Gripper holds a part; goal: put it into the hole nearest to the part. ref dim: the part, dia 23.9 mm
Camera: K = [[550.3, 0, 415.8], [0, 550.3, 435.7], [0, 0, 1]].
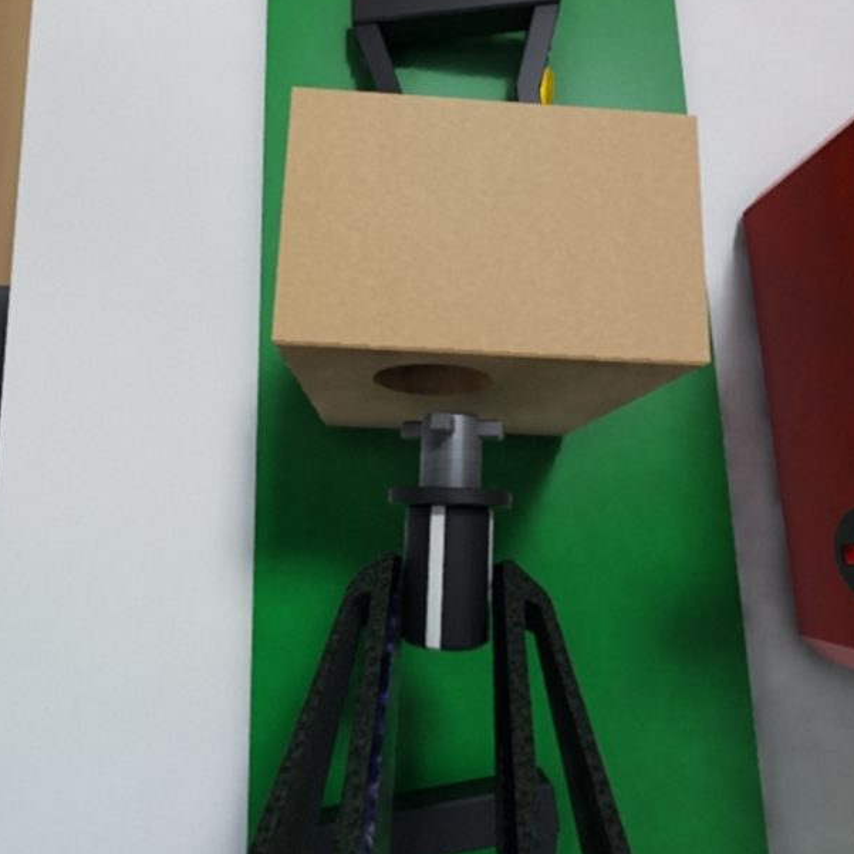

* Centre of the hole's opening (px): [432, 381]
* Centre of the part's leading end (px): [452, 415]
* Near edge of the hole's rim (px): [432, 363]
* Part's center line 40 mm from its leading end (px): [445, 620]
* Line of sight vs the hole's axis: 75°
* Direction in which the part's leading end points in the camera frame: [0.04, -0.99, 0.15]
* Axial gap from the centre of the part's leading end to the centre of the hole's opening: 7.1 mm
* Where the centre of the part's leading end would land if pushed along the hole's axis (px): [453, 381]
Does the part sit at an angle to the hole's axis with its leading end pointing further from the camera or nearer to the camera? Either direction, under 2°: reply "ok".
ok
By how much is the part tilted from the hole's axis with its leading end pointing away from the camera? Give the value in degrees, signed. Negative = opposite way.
0
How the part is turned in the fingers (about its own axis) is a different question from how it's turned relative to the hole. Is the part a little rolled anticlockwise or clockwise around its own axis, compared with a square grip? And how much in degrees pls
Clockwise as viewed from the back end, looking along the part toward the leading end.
Clockwise, 33°
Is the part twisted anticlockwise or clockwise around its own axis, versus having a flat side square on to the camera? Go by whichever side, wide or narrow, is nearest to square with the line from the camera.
Clockwise
